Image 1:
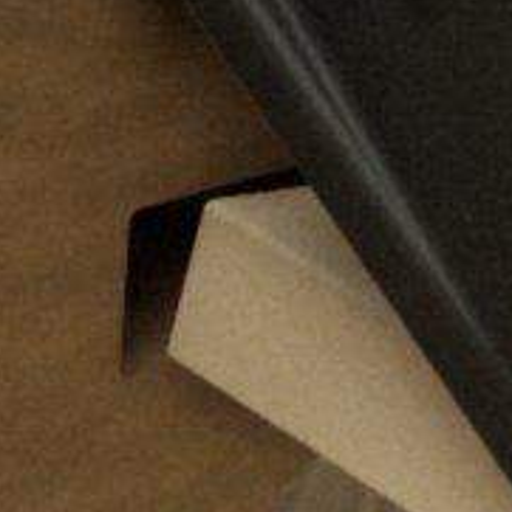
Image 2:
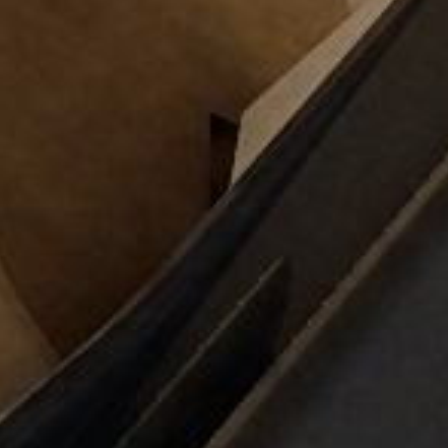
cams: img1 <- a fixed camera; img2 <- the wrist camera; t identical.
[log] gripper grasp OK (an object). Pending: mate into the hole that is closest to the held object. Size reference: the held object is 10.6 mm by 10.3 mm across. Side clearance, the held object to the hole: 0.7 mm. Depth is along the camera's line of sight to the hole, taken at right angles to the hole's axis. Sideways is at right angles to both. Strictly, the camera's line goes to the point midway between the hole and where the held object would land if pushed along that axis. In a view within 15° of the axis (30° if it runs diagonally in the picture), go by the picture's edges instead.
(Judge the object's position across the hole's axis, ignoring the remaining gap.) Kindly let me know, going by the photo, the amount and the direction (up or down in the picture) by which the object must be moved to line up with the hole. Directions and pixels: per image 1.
Down, 1.5 mm
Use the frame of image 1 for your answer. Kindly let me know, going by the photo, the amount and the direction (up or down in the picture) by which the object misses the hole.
Up, 1.5 mm
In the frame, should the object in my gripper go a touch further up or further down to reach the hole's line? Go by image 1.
down
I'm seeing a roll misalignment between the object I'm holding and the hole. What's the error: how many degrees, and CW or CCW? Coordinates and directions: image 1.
8.3° CW
